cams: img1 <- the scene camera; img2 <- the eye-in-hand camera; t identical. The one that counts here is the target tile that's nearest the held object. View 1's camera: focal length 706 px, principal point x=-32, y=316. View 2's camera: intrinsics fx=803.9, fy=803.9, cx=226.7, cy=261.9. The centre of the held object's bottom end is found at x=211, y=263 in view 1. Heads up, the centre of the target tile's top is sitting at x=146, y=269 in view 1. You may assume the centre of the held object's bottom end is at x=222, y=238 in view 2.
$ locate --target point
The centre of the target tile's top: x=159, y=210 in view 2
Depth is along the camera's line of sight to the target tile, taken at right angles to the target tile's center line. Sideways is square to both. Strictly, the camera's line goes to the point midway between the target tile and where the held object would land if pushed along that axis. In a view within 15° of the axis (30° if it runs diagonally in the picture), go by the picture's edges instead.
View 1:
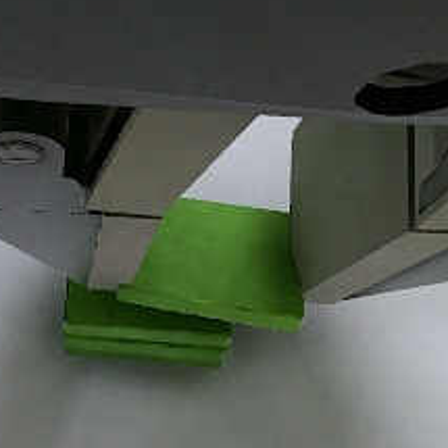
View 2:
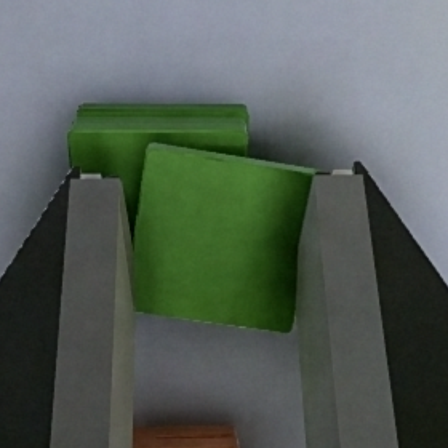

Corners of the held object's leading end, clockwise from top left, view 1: x=140, y=205, x=298, y=228, x=298, y=335, x=114, y=301
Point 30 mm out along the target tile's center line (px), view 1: x=178, y=113
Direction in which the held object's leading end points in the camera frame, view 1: [0.04, 0.72, 0.69]
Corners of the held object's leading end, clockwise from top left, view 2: x=147, y=141, x=326, y=170, x=289, y=325, x=124, y=302
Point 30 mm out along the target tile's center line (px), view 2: x=153, y=329
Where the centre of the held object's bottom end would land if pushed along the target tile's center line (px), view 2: x=221, y=223
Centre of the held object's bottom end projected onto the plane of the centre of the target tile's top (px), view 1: x=205, y=283
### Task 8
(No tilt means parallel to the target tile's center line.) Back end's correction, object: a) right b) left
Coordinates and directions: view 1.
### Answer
a
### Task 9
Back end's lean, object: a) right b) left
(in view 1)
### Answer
b
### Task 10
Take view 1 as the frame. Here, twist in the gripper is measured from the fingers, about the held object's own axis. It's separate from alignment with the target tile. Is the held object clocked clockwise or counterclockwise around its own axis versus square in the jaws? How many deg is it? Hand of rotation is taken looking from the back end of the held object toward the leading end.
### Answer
Clockwise, 10.2 deg
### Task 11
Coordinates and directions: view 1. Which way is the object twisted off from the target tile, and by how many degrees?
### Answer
Clockwise, 9.5°
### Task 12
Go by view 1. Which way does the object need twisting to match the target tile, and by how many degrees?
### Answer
Counterclockwise, 9.5°
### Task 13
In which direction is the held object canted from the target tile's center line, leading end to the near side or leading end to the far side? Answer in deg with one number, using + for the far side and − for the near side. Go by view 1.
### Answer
-6.2
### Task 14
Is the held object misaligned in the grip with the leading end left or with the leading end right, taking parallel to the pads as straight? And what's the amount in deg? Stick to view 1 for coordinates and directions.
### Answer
Right, 0.1 deg
